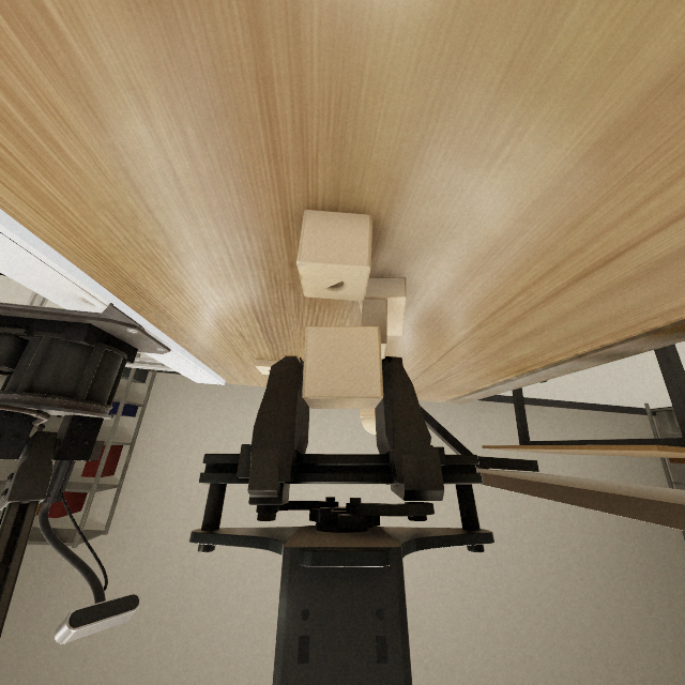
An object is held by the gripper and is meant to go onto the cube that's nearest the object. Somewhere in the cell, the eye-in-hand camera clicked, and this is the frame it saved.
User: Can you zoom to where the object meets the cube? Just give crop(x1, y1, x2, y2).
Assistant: crop(250, 220, 460, 430)
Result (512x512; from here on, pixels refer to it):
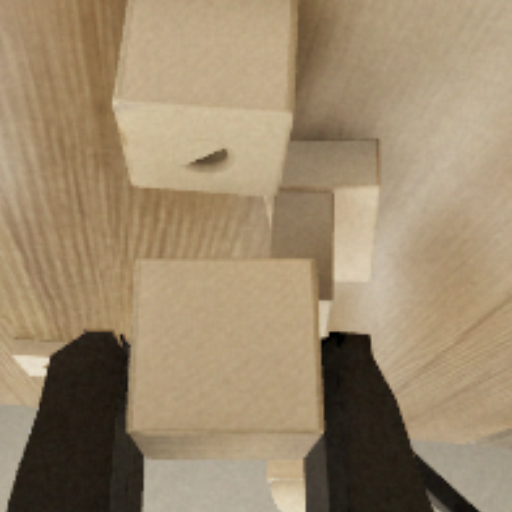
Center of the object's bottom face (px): [226, 289]
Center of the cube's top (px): [203, 156]
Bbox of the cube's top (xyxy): [110, 103, 295, 200]
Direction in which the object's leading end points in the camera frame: [0.00, -0.94, 0.35]
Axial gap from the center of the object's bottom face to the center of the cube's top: 23.7 mm
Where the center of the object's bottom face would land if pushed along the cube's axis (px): [234, 178]
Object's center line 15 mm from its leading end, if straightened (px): [220, 366]
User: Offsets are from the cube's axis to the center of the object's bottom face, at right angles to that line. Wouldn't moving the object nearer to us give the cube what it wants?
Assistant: Yes
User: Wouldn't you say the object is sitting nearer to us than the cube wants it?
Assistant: No
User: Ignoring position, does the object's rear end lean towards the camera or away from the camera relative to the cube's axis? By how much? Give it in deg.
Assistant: 1 degree towards
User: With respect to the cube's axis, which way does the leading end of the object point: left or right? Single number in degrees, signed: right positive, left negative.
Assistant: -4
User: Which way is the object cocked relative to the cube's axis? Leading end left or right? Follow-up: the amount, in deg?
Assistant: 4 degrees left
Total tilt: 4 degrees
